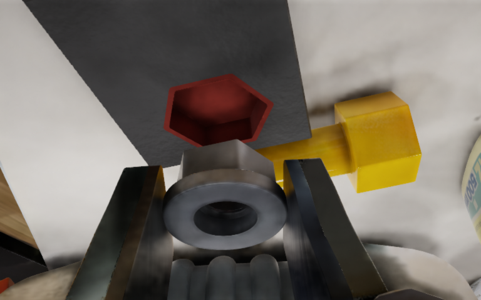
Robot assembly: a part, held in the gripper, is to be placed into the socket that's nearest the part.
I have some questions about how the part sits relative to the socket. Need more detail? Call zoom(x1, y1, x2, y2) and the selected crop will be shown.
zoom(40, 30, 310, 300)
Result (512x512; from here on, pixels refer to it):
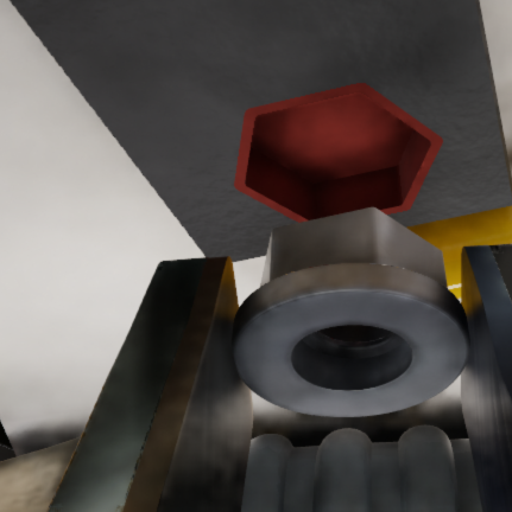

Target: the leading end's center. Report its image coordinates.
[347, 268]

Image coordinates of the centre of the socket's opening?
[334, 163]

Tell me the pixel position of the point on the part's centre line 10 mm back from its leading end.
[350, 344]

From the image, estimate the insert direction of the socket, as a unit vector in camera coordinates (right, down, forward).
[-0.07, -0.80, 0.59]

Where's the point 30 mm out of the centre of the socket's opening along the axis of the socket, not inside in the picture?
[345, 381]

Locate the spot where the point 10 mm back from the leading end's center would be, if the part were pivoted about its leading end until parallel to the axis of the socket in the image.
[352, 349]

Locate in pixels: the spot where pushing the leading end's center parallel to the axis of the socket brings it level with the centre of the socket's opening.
[341, 148]

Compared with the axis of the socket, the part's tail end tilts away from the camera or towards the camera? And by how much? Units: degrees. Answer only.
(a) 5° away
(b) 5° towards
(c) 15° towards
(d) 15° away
b

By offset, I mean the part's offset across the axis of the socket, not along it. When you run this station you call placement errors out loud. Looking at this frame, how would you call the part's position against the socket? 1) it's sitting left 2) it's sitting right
2

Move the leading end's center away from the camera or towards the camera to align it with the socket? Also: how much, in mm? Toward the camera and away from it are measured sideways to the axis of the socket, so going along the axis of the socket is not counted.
3 mm away

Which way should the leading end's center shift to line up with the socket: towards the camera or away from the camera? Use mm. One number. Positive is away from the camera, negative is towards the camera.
3

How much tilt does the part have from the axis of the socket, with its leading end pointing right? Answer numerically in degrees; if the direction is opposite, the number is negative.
1
